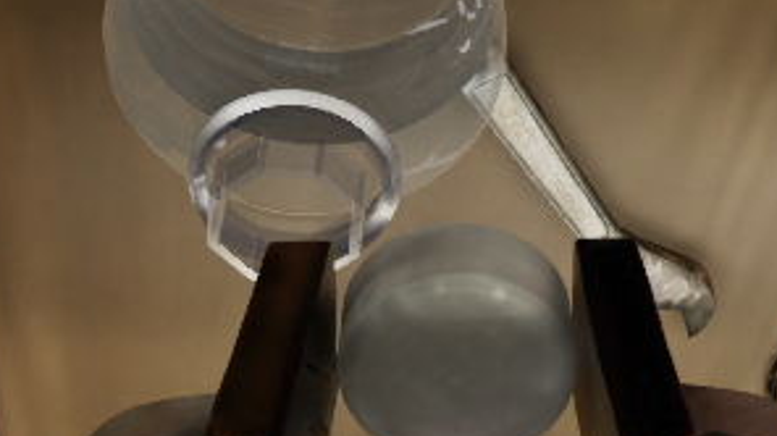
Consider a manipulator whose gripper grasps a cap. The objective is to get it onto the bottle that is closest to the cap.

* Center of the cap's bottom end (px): [456, 317]
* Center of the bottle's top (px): [285, 228]
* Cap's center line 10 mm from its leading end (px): [456, 376]
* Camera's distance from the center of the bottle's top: 18.0 cm
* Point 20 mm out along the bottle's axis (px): [270, 339]
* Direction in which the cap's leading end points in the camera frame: [-0.04, -0.53, 0.85]
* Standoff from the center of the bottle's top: 26 mm
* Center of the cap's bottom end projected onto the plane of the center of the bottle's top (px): [453, 173]
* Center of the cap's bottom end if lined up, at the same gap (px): [266, 376]
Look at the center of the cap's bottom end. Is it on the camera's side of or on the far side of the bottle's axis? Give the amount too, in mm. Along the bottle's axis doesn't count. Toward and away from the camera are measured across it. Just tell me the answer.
Camera's side, 11 mm
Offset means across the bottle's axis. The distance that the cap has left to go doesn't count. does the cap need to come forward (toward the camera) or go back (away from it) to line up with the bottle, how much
back, 11 mm
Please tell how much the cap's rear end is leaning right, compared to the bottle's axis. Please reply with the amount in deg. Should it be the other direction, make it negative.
-1
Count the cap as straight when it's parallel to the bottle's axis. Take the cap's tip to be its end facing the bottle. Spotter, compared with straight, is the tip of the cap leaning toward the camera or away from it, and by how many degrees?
Away from the camera, 7°
